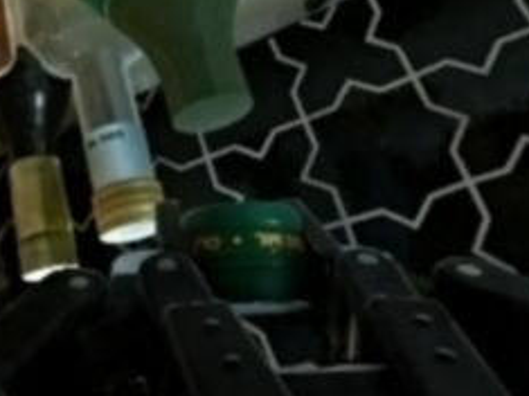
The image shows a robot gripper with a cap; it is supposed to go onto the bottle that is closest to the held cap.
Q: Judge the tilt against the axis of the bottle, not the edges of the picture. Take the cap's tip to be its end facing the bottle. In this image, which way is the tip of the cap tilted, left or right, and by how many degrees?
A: Right, 11.4 degrees
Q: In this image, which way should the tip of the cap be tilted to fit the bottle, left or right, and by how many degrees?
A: Left, 11.4 degrees
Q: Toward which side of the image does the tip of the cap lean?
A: Right
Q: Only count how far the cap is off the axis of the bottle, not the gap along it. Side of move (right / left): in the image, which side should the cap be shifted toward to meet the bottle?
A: Right
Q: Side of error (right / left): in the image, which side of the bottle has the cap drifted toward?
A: Left
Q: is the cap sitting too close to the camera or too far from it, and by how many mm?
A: too close to the camera, 9.6 mm
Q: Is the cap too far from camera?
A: No
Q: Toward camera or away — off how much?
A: 9.6 mm toward the camera.
